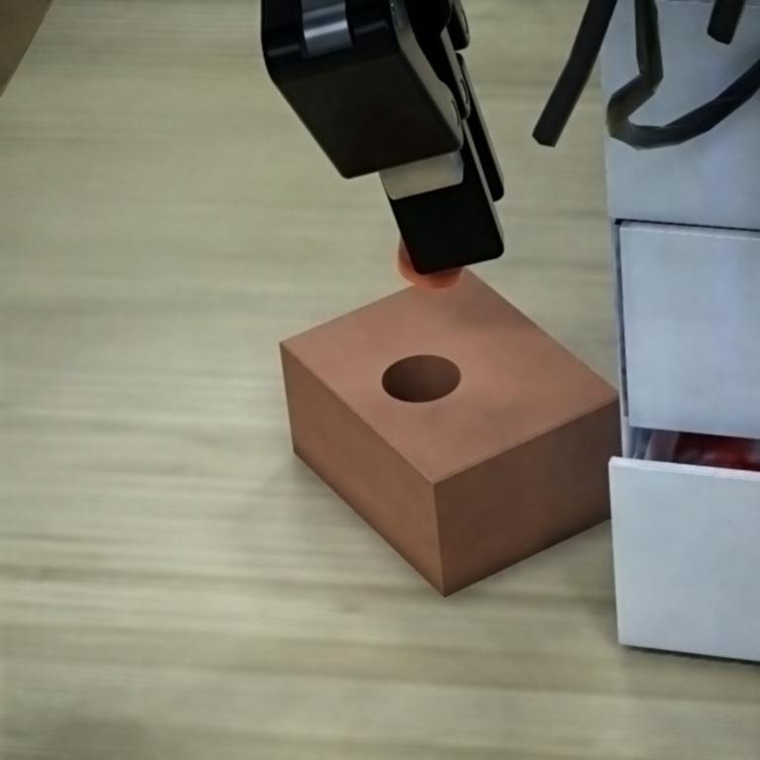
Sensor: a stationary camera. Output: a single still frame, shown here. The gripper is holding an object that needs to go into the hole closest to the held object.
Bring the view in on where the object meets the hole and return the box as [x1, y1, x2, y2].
[330, 200, 590, 460]
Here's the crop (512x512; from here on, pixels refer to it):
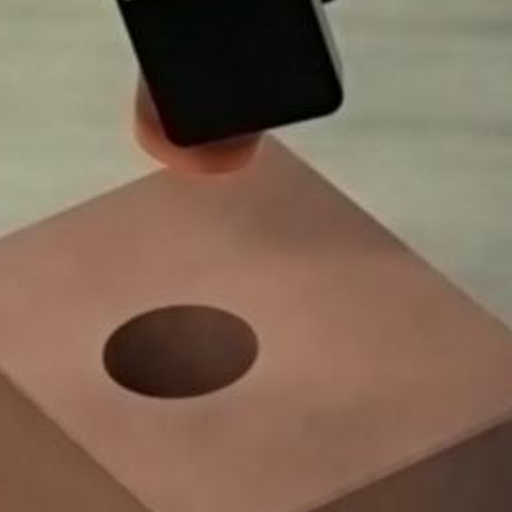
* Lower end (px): (195, 137)
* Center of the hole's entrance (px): (180, 351)
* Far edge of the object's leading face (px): (192, 99)
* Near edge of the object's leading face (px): (199, 176)
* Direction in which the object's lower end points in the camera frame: [-0.17, 0.79, 0.59]
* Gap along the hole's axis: 24 mm
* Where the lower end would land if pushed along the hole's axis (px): (210, 299)
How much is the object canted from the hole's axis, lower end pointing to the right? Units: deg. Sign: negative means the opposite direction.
-15
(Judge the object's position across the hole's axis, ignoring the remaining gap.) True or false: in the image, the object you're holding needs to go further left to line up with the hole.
True
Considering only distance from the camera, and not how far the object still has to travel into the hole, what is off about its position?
It is too far from the camera
